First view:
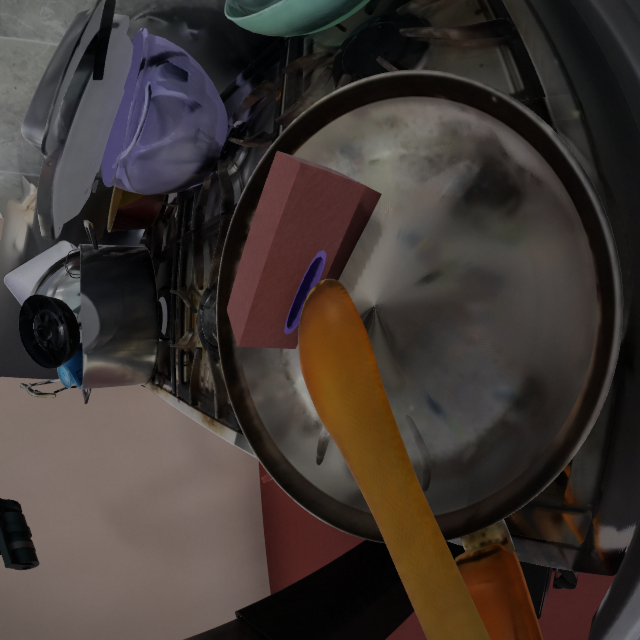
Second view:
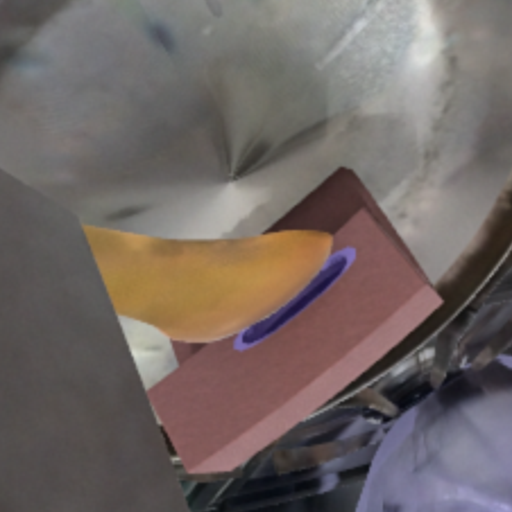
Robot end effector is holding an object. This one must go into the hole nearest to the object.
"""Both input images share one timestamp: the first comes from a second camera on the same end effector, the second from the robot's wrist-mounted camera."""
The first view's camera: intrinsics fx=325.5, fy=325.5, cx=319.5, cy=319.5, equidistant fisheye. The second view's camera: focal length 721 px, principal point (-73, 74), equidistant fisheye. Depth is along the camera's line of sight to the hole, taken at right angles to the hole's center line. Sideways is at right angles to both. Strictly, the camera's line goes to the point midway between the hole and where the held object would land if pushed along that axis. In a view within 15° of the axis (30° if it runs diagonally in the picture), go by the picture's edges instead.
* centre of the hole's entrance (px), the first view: (304, 294)
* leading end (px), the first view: (307, 301)
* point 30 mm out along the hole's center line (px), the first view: (329, 332)
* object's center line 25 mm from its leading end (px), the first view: (320, 330)
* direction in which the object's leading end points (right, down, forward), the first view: [-0.25, -0.54, 0.81]
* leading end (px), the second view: (293, 293)
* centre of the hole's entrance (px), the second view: (294, 300)
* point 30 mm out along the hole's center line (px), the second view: (258, 282)
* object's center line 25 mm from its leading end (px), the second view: (269, 290)
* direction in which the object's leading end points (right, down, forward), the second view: [0.69, 0.29, 0.67]
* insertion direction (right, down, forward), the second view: [0.72, 0.41, 0.55]
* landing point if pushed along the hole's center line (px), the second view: (296, 294)
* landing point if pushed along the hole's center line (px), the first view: (305, 297)
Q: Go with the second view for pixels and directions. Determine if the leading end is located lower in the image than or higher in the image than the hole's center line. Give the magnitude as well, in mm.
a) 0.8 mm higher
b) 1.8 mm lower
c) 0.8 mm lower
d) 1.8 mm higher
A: d
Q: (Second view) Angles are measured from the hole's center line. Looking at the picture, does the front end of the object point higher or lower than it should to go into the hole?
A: higher
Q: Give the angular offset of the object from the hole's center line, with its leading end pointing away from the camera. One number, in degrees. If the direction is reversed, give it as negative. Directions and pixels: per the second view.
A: 8
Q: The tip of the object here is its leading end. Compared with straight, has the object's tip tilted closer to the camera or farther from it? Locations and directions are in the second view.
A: Farther from the camera.
